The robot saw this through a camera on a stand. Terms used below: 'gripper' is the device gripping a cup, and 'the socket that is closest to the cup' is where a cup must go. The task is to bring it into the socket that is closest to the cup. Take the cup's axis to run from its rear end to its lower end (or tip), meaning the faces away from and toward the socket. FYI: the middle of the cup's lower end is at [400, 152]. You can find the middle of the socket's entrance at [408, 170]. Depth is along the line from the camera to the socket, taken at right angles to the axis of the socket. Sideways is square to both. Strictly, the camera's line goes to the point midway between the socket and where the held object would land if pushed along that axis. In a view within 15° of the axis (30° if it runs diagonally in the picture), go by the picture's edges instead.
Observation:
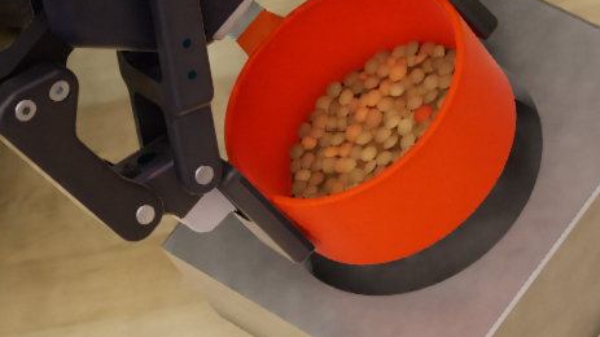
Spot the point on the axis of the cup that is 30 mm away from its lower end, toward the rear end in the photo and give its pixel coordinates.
[347, 93]
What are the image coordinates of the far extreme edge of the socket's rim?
[344, 84]
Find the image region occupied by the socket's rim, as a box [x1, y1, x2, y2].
[278, 50, 541, 295]
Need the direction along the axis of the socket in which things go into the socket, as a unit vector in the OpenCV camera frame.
[0.42, 0.55, 0.72]
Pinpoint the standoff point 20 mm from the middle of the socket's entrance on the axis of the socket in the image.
[380, 132]
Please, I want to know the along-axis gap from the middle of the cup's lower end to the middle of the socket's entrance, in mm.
6 mm
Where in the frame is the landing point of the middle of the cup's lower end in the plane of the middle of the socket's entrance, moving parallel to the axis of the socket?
[409, 164]
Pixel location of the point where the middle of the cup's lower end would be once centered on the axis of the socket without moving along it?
[400, 158]
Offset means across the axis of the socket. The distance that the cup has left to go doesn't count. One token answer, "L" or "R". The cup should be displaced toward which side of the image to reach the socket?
L
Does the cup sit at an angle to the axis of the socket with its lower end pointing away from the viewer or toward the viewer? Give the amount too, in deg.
toward, 5°
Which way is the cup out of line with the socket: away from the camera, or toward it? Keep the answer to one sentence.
It is out of line away from the camera.
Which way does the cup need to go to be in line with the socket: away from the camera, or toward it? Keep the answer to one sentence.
It needs to go toward the camera.
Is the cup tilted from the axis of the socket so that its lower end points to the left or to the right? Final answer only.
right
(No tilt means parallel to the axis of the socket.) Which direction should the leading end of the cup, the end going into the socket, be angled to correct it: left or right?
left
